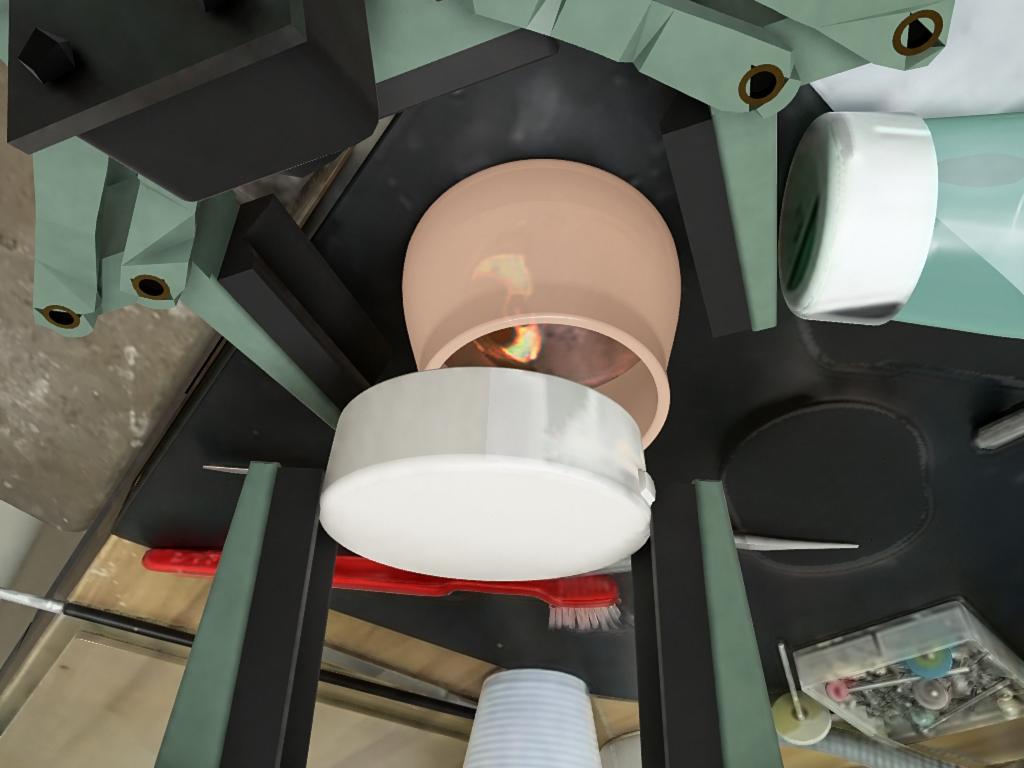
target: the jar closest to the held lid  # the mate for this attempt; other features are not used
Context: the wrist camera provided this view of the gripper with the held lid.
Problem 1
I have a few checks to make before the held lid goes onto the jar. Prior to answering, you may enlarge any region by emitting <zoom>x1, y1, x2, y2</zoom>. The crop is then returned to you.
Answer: <zoom>140, 140, 730, 730</zoom>
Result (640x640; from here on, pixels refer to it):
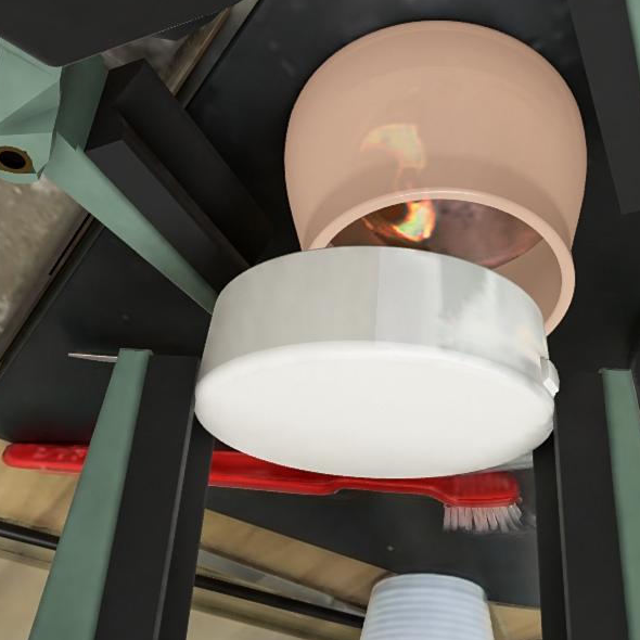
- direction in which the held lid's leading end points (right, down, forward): [0.03, -0.86, 0.51]
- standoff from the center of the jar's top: 9 mm

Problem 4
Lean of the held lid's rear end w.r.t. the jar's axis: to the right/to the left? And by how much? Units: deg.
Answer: left, 1 deg

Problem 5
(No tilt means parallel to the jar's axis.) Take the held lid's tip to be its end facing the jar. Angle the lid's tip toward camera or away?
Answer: away

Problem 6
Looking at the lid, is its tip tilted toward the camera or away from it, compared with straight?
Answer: toward
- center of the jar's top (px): (436, 293)
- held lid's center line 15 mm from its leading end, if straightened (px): (376, 402)

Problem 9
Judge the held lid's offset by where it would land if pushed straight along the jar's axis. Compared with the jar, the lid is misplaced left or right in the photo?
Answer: Left

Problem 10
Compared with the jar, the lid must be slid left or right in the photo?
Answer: Right

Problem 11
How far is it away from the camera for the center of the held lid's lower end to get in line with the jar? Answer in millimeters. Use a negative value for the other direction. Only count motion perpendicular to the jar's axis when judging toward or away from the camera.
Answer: 1
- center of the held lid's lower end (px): (379, 330)
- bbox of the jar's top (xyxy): [301, 191, 574, 374]
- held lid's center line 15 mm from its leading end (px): (375, 412)
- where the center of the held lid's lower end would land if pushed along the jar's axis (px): (381, 290)
